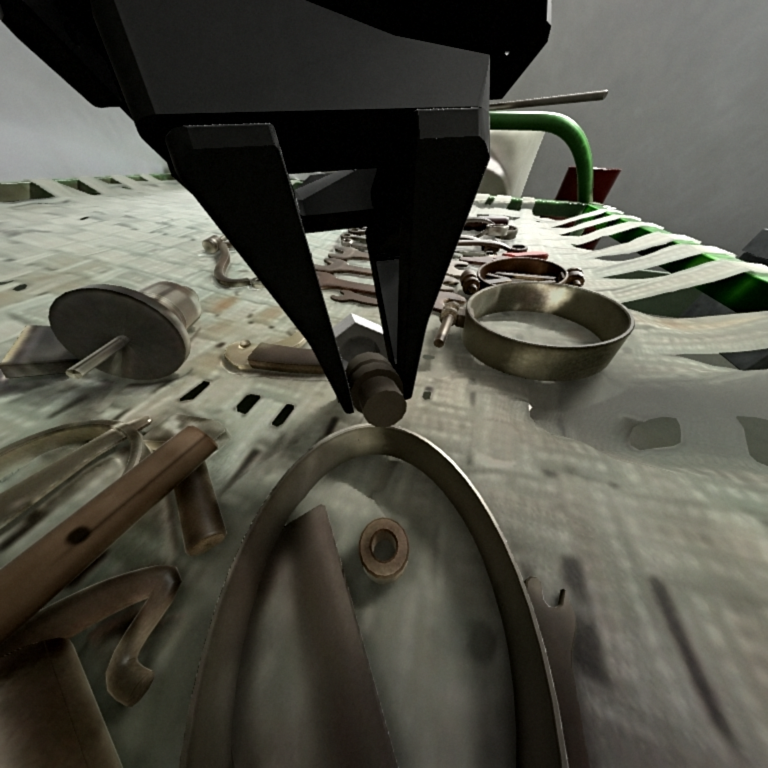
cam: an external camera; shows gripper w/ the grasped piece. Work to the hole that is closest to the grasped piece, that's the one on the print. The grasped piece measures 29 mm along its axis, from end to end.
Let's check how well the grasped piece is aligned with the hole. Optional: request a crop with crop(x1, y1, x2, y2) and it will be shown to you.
crop(270, 270, 420, 420)
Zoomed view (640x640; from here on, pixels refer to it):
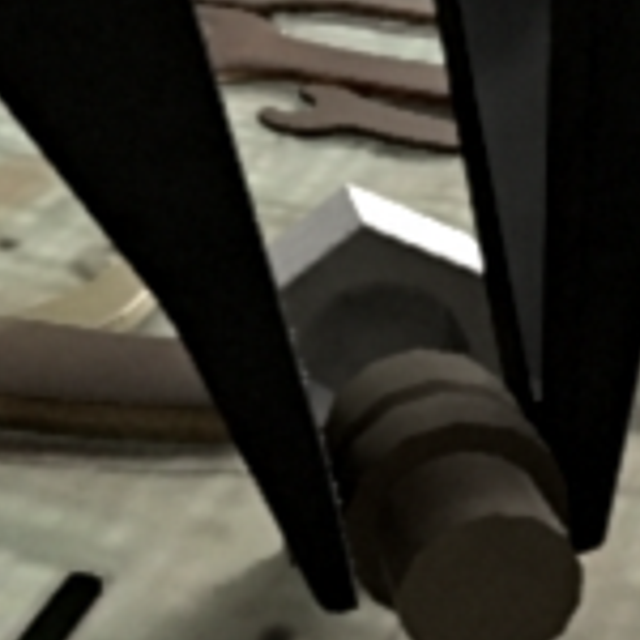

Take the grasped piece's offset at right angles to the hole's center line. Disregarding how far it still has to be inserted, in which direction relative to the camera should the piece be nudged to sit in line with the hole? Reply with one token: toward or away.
away

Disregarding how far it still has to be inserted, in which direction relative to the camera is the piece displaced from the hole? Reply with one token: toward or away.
toward

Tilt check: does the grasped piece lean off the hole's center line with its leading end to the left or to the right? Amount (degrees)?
Left, 1.1°

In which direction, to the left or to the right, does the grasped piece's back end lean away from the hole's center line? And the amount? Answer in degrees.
Right, 1.1°

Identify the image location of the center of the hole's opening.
(384,368)

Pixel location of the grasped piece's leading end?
(421,444)

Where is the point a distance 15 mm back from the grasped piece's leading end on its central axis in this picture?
(451,514)

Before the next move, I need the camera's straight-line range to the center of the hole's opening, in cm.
13.8 cm

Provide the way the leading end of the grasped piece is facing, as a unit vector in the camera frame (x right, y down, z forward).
[-0.25, -0.47, 0.85]

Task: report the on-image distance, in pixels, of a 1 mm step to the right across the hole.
7.3

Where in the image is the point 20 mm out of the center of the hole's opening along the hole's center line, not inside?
(407,429)

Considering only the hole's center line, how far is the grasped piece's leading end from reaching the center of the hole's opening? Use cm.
3.3 cm

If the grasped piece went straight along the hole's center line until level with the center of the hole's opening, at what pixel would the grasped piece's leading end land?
(380,339)
